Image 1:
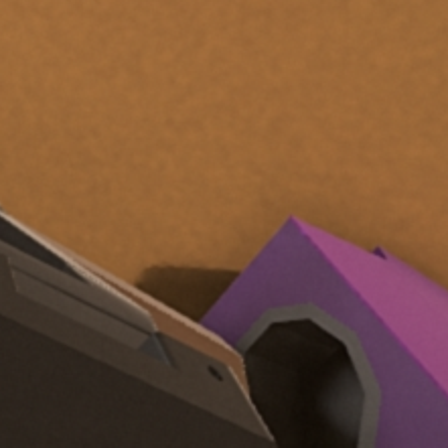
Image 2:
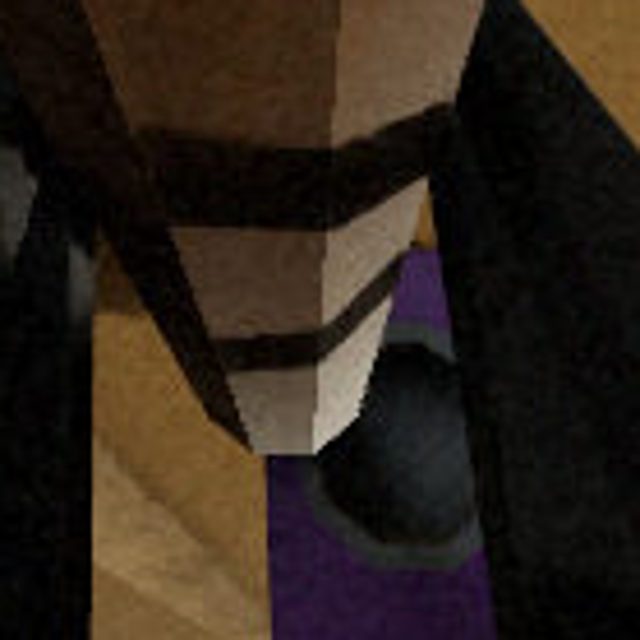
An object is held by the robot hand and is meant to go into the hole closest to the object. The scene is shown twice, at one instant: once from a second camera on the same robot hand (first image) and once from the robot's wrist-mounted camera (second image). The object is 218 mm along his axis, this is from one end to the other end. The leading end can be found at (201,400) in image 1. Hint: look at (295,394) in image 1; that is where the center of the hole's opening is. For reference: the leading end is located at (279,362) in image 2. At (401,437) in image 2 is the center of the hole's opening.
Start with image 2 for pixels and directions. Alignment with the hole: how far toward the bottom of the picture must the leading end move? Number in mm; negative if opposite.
14
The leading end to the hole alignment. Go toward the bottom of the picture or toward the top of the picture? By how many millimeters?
down, 14 mm
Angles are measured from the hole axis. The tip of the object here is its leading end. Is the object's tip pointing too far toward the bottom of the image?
Yes
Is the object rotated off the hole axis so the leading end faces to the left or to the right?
left
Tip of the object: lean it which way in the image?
Right
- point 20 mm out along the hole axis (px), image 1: (234,369)
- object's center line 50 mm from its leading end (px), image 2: (270,284)
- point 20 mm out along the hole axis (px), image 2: (407,436)
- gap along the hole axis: 5 mm
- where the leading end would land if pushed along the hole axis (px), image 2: (281,364)
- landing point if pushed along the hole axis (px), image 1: (215,405)
